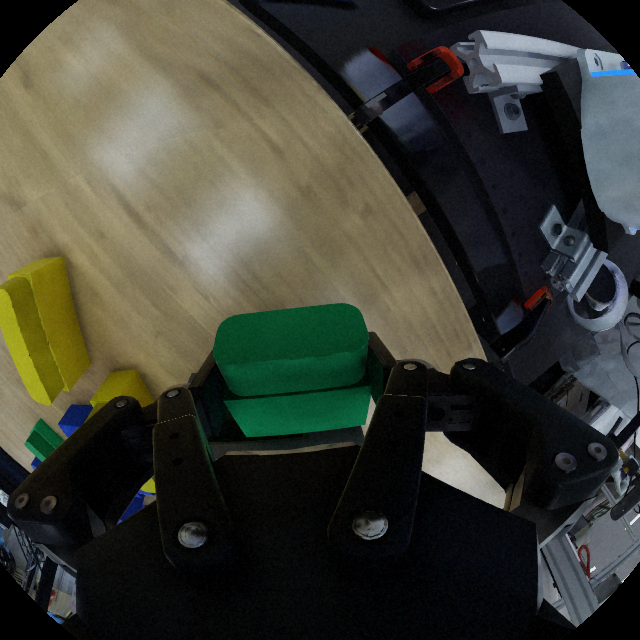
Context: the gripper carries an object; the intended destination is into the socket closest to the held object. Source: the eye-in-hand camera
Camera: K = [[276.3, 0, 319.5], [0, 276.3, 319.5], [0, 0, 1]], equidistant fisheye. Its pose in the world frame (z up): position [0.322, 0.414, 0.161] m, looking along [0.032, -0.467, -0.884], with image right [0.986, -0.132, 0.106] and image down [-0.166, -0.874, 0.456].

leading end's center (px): [303, 407]
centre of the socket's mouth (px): [246, 419]
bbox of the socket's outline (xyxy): [190, 396, 303, 442]
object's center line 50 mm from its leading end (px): [291, 346]
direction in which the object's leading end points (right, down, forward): [0.05, 0.74, 0.67]
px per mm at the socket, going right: 1.7
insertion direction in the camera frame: [0.06, 0.88, 0.46]
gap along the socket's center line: 9.1 mm
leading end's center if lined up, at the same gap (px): [243, 409]
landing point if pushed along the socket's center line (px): [304, 418]

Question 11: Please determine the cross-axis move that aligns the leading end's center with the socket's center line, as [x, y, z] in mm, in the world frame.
[-33.6, 2.4, -2.3]

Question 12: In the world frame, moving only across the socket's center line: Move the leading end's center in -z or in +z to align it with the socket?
-z

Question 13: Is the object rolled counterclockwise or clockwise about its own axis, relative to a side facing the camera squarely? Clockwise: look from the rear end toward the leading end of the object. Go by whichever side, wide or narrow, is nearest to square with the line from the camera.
clockwise

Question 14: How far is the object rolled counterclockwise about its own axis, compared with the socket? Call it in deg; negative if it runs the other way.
-1

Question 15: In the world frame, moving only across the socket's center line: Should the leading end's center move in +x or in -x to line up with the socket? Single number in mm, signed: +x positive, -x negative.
-33.6

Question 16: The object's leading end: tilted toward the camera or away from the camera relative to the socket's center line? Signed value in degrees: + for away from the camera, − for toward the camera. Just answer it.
14
